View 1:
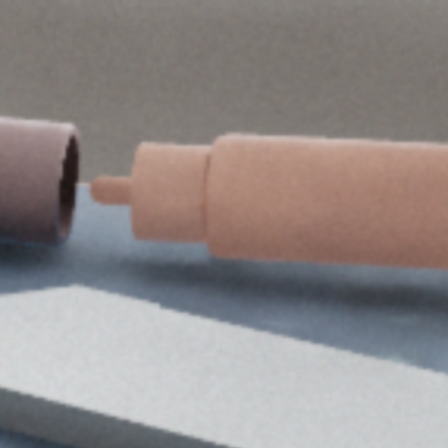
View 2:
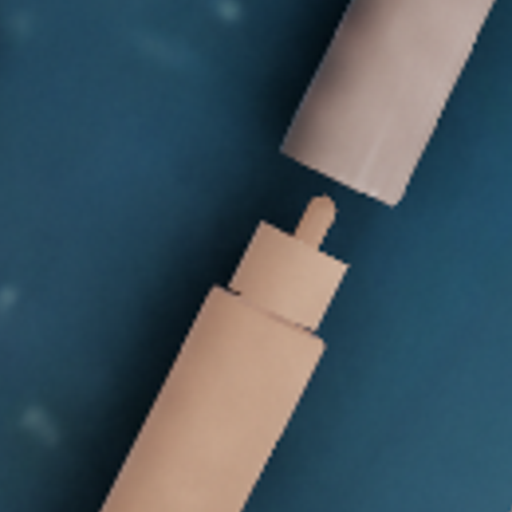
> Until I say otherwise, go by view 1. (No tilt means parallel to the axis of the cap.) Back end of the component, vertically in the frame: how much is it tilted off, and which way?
3°, up
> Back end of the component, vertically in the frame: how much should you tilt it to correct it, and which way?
3°, down
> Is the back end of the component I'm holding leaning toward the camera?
Yes.
